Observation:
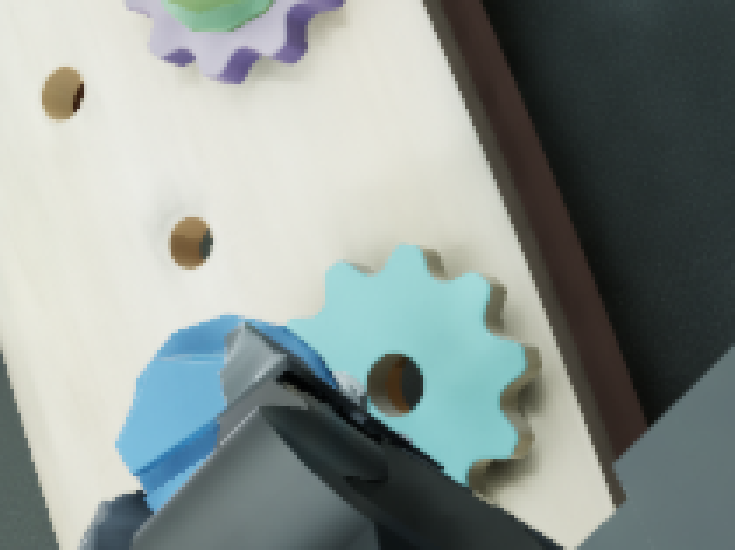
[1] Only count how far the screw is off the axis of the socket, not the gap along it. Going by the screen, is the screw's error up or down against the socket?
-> The error is down on the screen.
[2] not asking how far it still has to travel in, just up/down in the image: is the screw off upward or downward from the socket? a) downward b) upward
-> a
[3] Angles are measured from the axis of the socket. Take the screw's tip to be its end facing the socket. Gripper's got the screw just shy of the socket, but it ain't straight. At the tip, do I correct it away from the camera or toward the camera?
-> Toward
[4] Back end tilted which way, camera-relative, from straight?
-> Toward the camera.
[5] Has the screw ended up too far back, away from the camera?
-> Yes
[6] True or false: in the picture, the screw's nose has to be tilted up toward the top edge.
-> False
